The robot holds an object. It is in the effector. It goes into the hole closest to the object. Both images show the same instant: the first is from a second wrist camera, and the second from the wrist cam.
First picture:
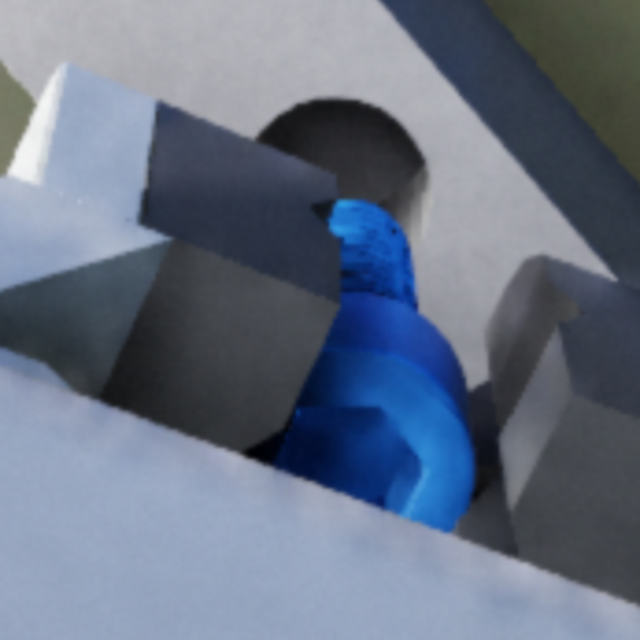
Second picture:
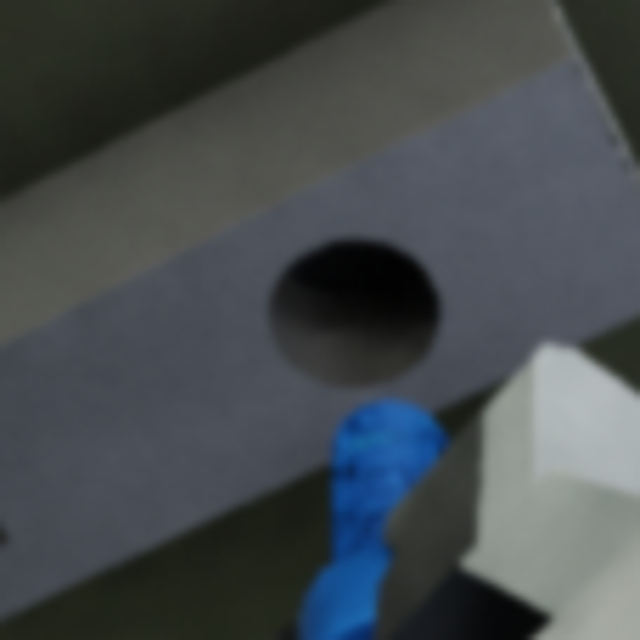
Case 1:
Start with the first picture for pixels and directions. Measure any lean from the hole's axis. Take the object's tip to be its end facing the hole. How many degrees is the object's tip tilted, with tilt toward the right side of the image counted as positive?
-3°

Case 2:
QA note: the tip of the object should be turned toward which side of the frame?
Right

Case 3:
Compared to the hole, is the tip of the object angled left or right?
Left.

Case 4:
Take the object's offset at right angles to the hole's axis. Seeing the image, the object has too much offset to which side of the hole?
The right

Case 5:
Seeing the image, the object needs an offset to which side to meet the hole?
The left

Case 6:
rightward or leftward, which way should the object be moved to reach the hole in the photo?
leftward

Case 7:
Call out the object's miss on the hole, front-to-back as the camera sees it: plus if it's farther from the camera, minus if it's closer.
-2 mm

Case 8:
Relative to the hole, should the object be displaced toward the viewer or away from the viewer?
Away from the viewer

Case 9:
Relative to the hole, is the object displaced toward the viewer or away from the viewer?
Toward the viewer
